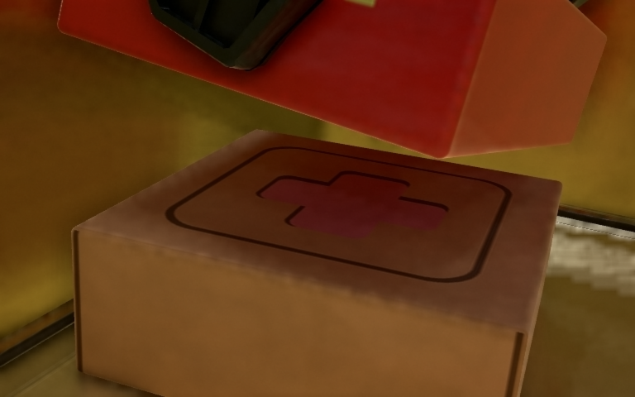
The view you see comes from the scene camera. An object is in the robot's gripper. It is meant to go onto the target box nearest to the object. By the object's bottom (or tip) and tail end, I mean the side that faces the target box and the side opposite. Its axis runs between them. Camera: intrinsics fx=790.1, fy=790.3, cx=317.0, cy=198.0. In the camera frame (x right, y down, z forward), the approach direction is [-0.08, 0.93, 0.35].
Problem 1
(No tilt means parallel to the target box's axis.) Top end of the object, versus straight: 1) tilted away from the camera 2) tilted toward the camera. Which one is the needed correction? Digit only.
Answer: 2

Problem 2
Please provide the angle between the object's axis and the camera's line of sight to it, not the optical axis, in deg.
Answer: 85°

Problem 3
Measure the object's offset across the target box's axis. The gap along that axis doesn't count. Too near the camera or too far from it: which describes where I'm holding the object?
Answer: Too far from it.

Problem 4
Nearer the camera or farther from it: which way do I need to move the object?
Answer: Nearer the camera.

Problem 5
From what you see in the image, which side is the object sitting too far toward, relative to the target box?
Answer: The right

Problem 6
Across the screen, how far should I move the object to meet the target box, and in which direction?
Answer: 0.8 mm to the left

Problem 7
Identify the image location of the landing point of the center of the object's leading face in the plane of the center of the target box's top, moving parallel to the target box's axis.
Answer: (359, 173)

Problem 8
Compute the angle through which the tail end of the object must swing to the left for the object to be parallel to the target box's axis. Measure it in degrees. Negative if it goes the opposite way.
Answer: +10

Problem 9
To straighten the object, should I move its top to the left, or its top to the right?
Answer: Top to the left

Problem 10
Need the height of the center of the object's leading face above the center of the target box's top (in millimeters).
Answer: 12.4 mm

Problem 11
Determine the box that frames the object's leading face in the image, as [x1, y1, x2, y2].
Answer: [51, 30, 571, 162]

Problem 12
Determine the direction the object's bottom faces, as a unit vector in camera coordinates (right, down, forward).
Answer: [-0.26, 0.94, 0.21]

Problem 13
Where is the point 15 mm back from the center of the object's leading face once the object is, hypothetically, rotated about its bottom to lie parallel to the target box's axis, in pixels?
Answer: (377, 6)

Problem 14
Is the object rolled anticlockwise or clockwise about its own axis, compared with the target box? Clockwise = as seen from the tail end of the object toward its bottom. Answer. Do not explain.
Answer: clockwise

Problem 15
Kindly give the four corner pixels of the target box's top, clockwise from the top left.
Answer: (64, 225), (254, 124), (565, 179), (532, 336)

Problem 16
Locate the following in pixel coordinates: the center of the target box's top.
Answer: (352, 199)

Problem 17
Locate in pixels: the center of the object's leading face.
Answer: (367, 100)

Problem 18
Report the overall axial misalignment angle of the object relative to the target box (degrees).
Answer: 13°
